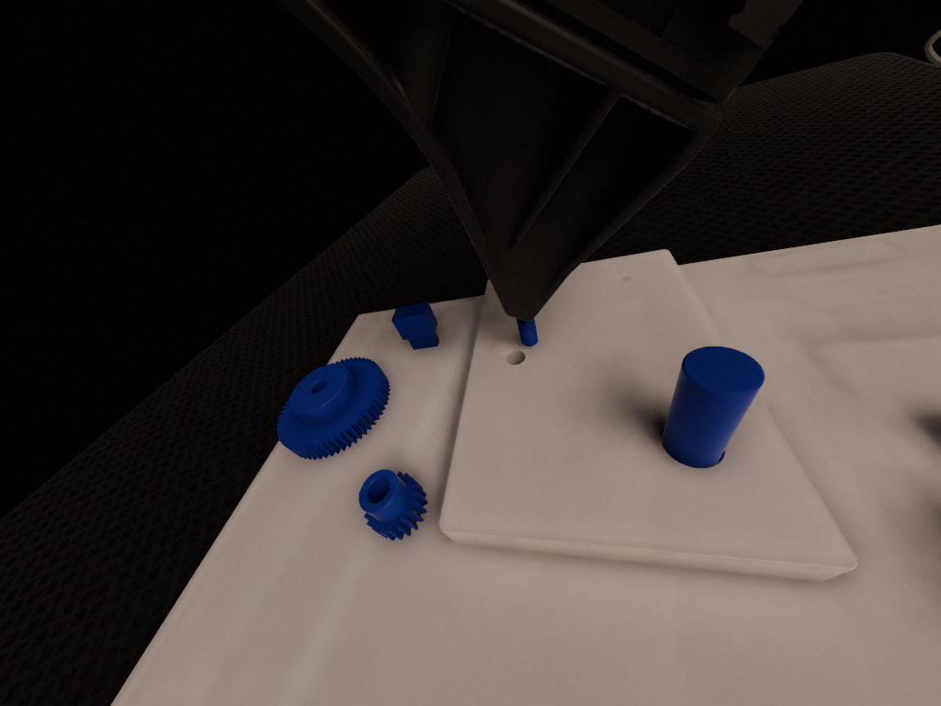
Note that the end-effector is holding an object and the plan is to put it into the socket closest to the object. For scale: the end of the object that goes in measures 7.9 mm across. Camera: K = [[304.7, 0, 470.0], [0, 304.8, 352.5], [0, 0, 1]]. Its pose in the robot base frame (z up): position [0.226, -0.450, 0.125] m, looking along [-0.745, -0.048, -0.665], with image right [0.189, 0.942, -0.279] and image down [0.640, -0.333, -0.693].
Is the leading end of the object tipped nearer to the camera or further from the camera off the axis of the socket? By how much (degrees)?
0 degrees
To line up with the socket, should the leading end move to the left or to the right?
Left
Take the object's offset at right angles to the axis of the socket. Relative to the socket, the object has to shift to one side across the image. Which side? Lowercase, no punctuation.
left
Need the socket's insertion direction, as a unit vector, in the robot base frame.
[0.00, 0.00, -1.00]
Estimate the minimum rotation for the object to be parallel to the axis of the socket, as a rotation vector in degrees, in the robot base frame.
[0, 0, 0]
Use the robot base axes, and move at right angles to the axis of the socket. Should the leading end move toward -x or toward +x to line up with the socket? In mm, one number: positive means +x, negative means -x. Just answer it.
5.7
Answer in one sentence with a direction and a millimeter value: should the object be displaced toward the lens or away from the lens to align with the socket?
It should be displaced 7.1 mm toward the lens.
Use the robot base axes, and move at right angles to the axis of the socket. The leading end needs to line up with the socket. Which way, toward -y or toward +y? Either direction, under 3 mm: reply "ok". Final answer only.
-y
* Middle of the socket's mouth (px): (515, 357)
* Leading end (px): (529, 341)
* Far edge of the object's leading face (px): (528, 336)
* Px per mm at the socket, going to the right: 2.1
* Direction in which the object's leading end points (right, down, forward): [0.27, 0.69, 0.67]
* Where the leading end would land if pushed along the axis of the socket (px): (530, 343)
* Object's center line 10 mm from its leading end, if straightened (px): (526, 325)
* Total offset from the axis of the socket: 10.9 mm
